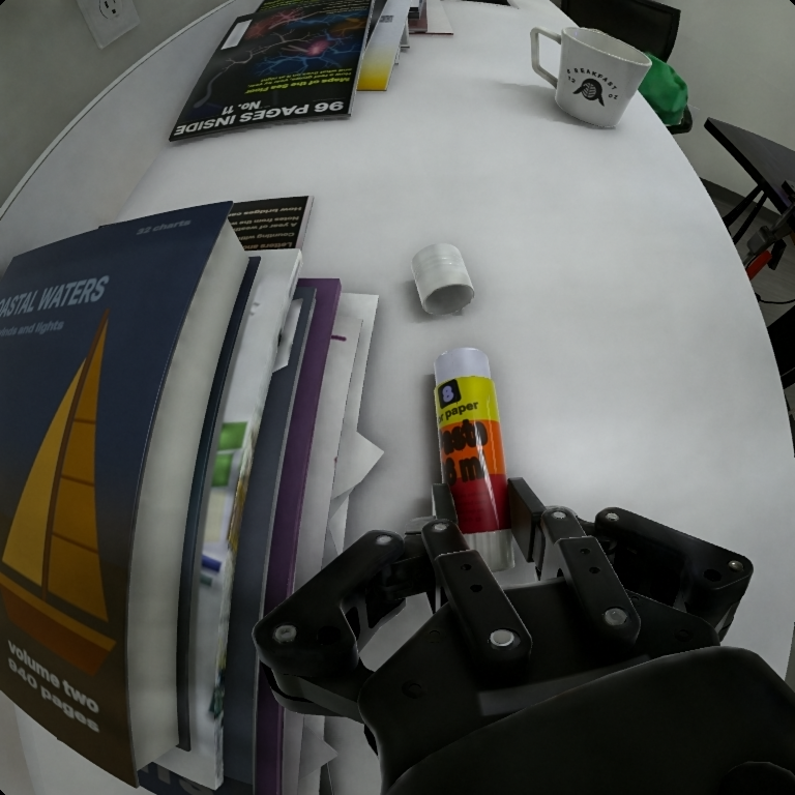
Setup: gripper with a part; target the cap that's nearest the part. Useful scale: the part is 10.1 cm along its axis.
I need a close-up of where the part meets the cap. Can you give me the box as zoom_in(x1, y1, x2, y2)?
zoom_in(210, 160, 640, 590)
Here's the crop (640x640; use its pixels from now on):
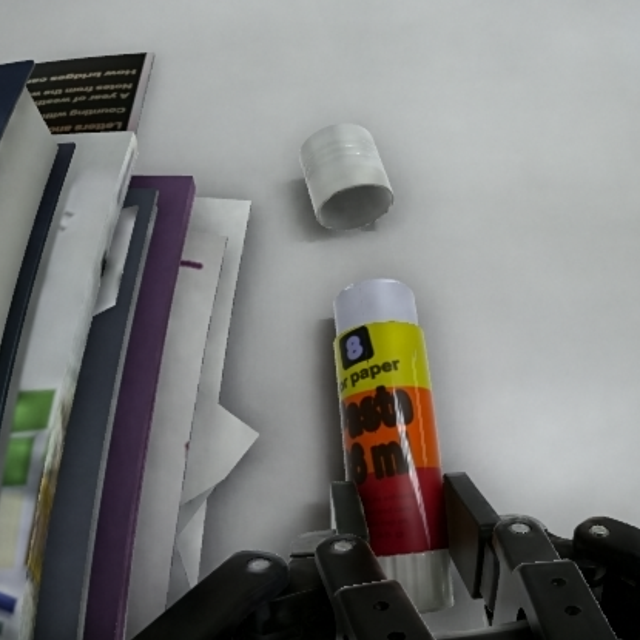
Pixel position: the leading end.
(372, 293)
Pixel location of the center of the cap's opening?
(355, 208)
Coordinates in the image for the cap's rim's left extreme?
(319, 219)
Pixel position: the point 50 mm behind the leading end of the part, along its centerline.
(390, 442)
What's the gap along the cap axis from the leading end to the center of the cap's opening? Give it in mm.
34.0 mm
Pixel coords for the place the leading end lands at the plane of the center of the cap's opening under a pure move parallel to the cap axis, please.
(347, 210)
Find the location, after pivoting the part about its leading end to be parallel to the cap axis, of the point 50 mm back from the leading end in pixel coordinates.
(412, 438)
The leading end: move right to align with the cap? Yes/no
yes
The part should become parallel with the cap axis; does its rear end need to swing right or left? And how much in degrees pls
right, 8°
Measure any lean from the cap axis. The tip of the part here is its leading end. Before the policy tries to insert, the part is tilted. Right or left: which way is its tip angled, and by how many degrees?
Right, 8 degrees
